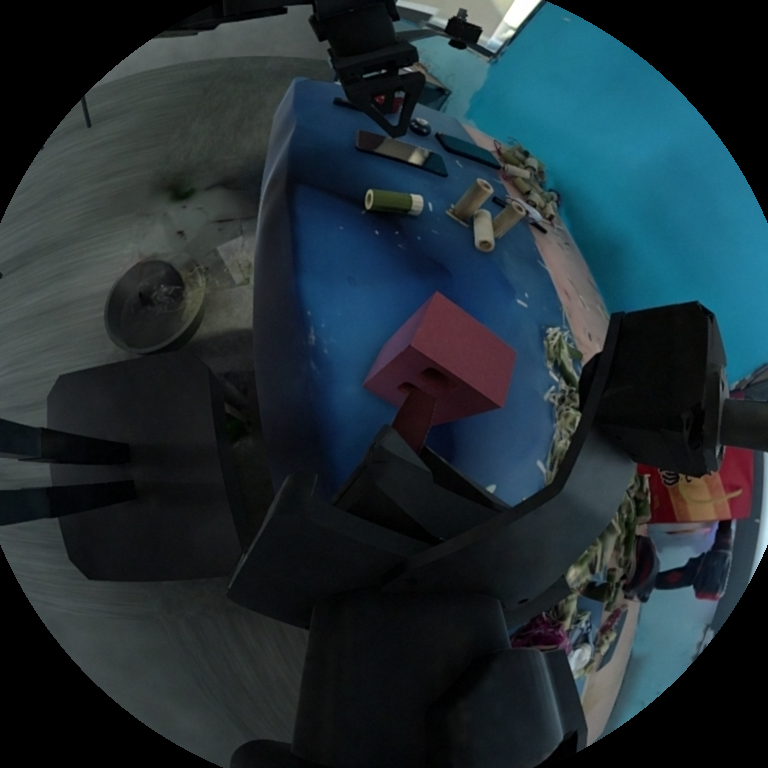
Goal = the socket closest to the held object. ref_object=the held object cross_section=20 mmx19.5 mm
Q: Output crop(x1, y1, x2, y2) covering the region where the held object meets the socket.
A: crop(380, 350, 490, 460)
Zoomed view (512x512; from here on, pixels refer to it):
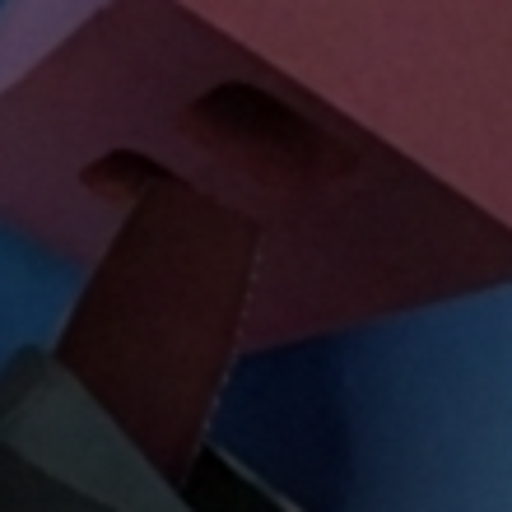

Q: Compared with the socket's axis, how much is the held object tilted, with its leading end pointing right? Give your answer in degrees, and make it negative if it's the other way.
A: -0.6

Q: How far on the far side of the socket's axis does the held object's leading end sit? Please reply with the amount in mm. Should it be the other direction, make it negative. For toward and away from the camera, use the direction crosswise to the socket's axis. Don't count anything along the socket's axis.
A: -2

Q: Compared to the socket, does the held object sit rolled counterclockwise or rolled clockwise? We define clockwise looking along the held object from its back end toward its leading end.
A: Counterclockwise

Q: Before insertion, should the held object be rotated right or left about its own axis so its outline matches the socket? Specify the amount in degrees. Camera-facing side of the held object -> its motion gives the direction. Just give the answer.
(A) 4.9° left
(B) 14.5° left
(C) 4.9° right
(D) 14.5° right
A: D

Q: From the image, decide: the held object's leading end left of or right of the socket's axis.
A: Left

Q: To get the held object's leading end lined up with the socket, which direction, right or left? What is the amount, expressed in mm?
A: Right, 4 mm

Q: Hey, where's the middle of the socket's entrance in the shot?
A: [264, 141]

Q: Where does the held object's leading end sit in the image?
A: [196, 219]

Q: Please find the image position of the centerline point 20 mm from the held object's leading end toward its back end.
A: [136, 360]

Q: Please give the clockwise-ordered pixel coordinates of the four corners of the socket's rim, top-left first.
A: [160, 120], [237, 72], [374, 163], [286, 201]

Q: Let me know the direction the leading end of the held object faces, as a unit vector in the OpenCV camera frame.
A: [0.40, -0.83, 0.38]

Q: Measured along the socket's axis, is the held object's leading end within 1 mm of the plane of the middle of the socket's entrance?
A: No

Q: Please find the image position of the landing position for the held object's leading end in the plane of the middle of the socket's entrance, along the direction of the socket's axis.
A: [236, 123]

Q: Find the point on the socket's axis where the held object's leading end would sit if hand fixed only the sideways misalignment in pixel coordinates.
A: [224, 237]

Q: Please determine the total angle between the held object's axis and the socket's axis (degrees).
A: 1.0°
